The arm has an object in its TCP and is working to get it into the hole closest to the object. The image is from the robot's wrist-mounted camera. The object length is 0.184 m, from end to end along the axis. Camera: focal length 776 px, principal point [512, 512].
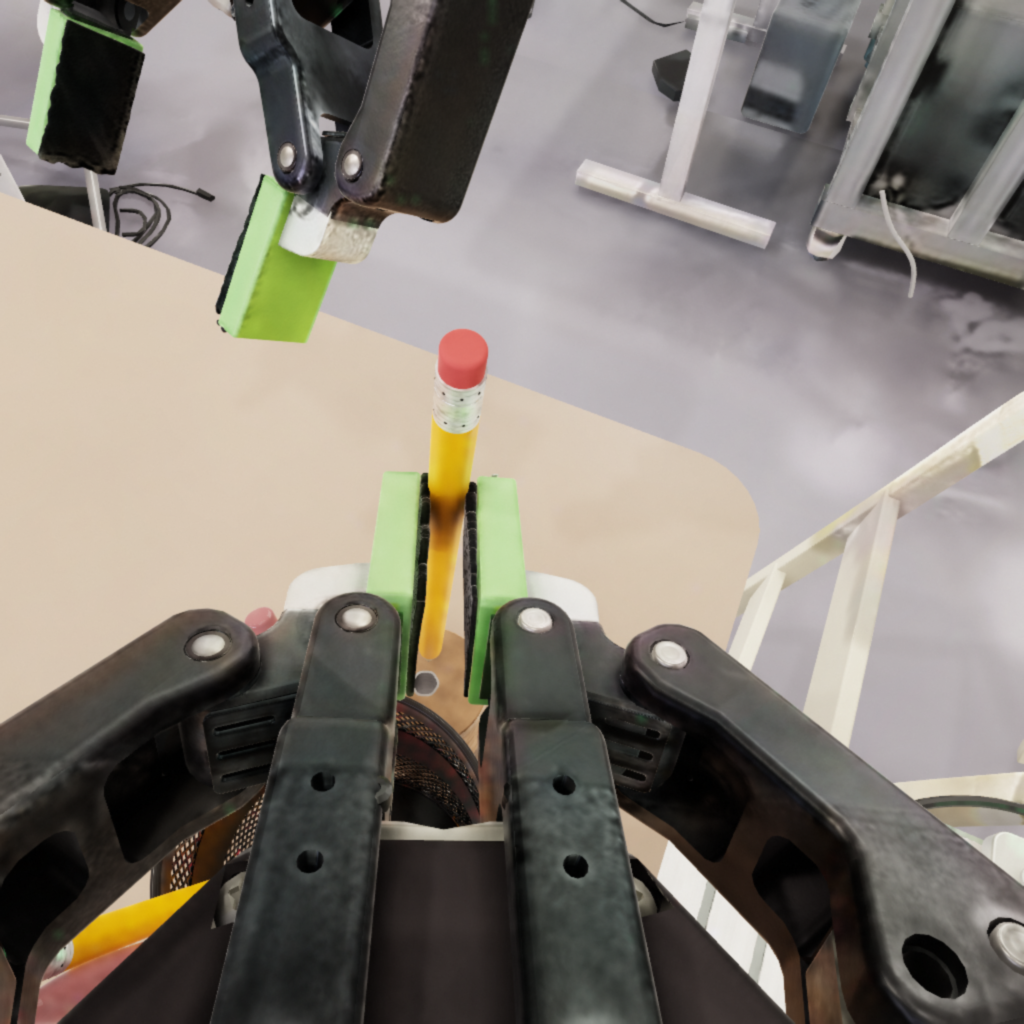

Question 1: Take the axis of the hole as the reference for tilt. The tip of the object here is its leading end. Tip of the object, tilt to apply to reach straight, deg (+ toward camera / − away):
9°
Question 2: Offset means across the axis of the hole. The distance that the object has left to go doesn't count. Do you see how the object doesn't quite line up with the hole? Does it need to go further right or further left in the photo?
It needs to go further left.
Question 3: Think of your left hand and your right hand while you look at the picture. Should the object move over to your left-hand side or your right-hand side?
It should move over to the left-hand side.
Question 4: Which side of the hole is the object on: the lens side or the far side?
the far side
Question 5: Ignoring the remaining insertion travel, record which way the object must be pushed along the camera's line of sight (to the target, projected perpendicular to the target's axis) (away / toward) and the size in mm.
Toward, 7 mm
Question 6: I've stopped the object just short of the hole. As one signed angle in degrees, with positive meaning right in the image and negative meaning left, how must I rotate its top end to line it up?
-2°
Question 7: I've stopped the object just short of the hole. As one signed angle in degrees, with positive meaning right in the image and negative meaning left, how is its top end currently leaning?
2°
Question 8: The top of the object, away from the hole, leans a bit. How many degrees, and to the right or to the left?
2° to the right
